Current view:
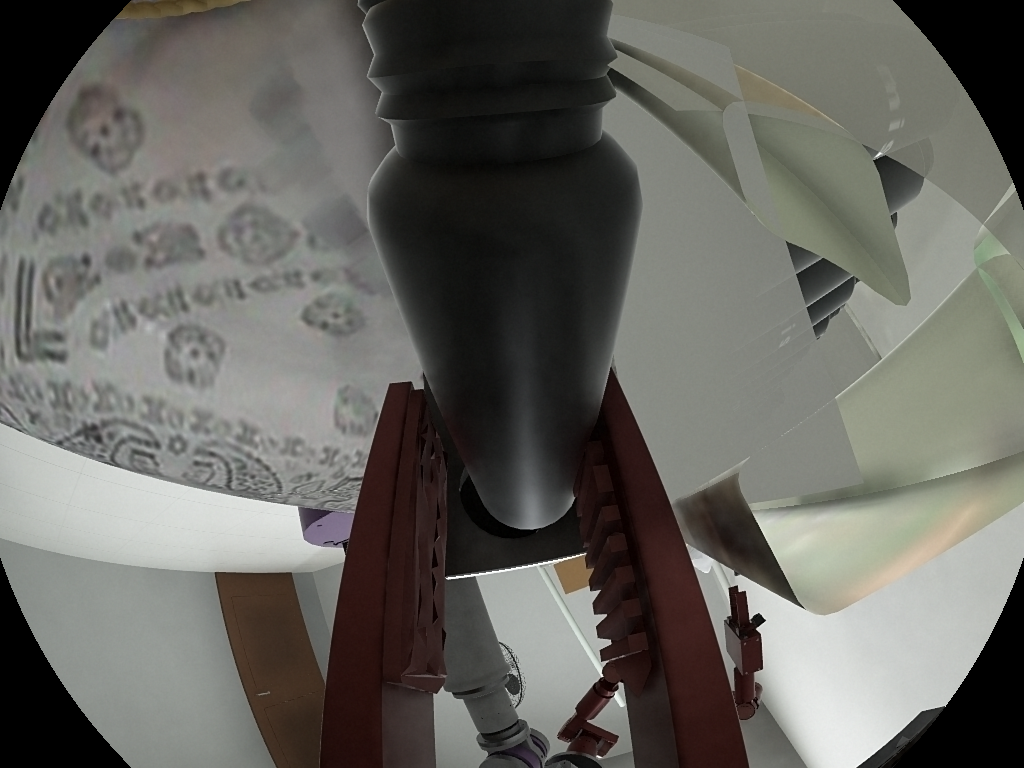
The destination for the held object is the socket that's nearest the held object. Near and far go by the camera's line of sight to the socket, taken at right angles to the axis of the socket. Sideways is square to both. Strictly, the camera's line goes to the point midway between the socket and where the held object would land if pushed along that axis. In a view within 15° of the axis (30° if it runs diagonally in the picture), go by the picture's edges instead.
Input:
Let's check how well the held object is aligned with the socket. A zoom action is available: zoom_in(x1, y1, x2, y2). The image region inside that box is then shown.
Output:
zoom_in(390, 140, 890, 640)
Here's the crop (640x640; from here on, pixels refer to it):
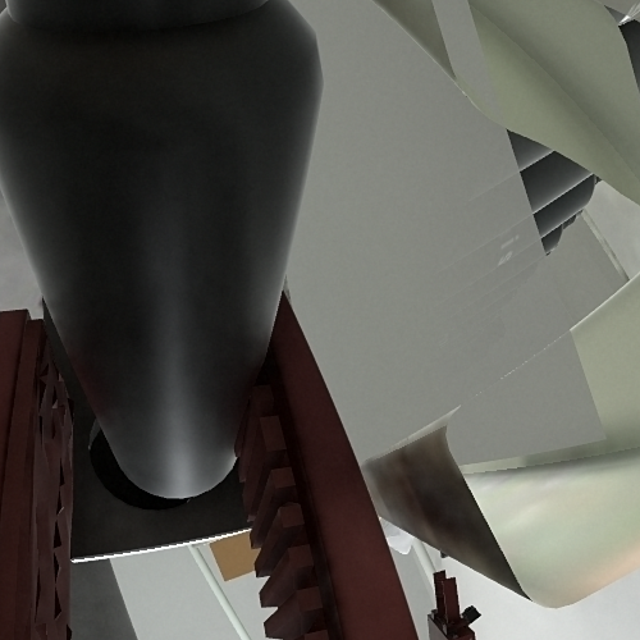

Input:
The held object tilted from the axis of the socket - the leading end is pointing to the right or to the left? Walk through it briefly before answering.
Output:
Leading end at [177, 439]
50 mm back along its center line: [163, 254]
If it were straight, that would be at [274, 285]
The difference has a component of 112.8 px to the left
At about 10.83 px/mm, that's 112.8 / 10.83 = 10.4 mm
Its back end leans asin(10.4 / 50) = 12° that way, so its leading end points to the right
=> Right

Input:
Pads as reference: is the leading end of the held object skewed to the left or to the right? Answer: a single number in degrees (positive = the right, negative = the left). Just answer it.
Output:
1

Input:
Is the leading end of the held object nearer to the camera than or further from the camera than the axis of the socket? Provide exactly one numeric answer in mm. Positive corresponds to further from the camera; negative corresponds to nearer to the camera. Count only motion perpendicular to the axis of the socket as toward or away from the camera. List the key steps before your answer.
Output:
Leading end at [177, 439], socket at [154, 446]
Gap along the axis ≈ 4.5 mm
Pushed straight in, it lands at [172, 445]
Its miss has a component of 9.8 px further from the camera
Scale that way ≈ 4.95 px/mm
Offset = 9.8 / 4.95 = 2.0 mm
=> 2.0

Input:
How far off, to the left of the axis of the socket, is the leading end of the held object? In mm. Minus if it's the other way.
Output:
-3.0
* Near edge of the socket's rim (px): [120, 500]
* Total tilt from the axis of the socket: 12°
